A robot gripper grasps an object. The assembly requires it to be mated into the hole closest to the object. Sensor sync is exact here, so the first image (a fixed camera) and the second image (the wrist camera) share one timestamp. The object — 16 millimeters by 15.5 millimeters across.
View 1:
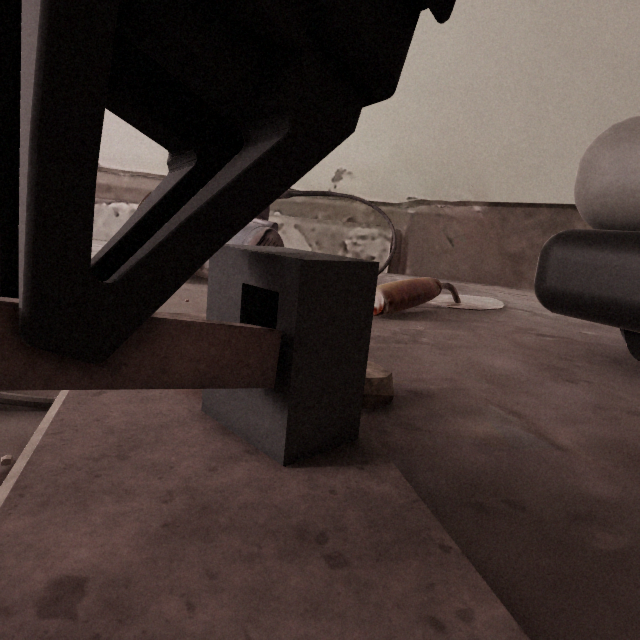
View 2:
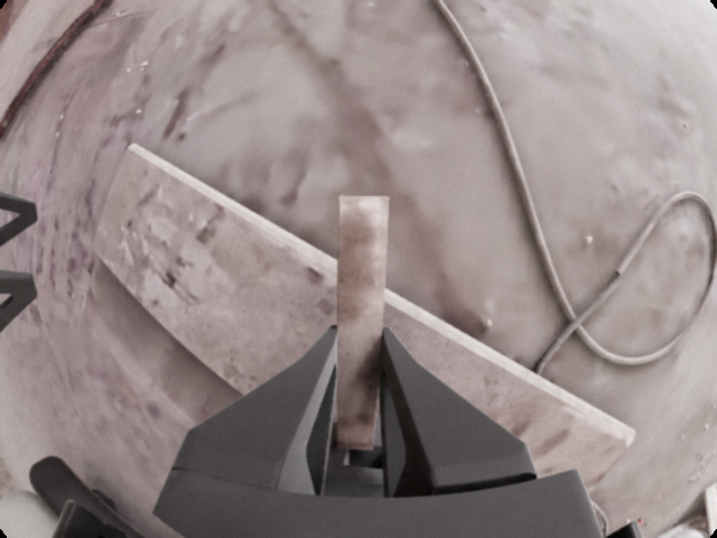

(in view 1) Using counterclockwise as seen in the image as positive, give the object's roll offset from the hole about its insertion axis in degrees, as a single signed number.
6

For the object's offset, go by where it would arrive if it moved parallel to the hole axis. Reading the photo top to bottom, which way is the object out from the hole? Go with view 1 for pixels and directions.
Toward the bottom

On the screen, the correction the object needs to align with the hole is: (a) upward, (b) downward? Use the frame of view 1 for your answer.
(a) upward

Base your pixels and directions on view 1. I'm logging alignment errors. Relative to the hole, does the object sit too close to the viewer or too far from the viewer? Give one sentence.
It sits too close to the viewer.

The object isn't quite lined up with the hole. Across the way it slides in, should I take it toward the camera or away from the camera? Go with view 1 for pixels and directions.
away

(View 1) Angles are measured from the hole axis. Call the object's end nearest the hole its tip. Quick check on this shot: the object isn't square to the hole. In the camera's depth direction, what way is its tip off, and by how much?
Away from the camera, 2°

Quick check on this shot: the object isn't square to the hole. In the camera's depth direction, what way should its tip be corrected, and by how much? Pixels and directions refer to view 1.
Toward the camera, 2°

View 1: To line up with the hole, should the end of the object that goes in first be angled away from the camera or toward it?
toward

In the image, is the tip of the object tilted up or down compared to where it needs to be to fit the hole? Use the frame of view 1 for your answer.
down

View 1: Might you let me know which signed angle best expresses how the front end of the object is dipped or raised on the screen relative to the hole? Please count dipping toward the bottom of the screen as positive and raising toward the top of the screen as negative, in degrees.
+9°

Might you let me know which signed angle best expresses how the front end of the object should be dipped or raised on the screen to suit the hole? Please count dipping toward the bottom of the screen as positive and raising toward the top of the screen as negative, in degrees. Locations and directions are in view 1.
-9°
